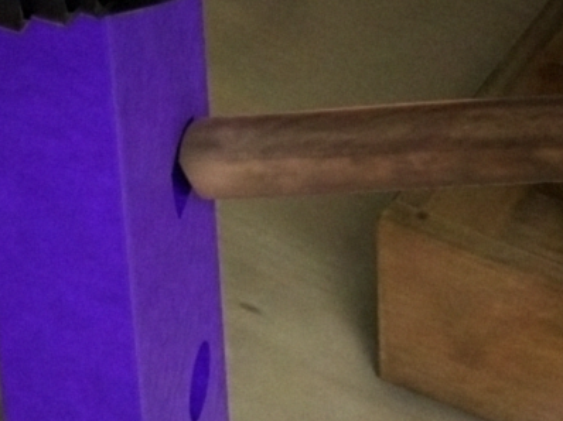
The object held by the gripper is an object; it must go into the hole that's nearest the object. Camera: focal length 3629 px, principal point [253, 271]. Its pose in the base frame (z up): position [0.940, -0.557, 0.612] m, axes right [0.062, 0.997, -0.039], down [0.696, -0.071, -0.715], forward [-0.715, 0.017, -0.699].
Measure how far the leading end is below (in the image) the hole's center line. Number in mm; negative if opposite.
-2

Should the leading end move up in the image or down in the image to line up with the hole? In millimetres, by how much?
2 mm down

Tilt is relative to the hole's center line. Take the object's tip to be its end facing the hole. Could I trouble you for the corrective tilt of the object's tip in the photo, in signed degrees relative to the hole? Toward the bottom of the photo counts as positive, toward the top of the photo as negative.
-9°

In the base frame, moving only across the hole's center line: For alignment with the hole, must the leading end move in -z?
Yes

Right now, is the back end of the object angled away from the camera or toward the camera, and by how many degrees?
Toward the camera, 16 degrees

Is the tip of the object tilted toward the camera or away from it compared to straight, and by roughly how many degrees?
Away from the camera, 16°

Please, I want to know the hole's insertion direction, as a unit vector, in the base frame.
[-0.29, -0.96, 0.00]

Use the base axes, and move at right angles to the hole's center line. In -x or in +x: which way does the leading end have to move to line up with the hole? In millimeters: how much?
1 mm +x

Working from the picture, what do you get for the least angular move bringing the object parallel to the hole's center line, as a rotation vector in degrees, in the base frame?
[-17, 5, 5]

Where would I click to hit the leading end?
[195, 158]

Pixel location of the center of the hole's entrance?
[184, 167]

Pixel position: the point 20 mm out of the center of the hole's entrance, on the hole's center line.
[288, 181]

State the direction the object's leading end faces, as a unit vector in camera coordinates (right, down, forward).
[-0.89, 0.02, 0.45]

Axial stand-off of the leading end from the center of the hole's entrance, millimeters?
2 mm

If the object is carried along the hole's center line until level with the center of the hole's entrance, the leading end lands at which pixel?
[185, 157]

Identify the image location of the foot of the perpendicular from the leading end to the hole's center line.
[194, 168]

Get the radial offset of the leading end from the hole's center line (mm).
2
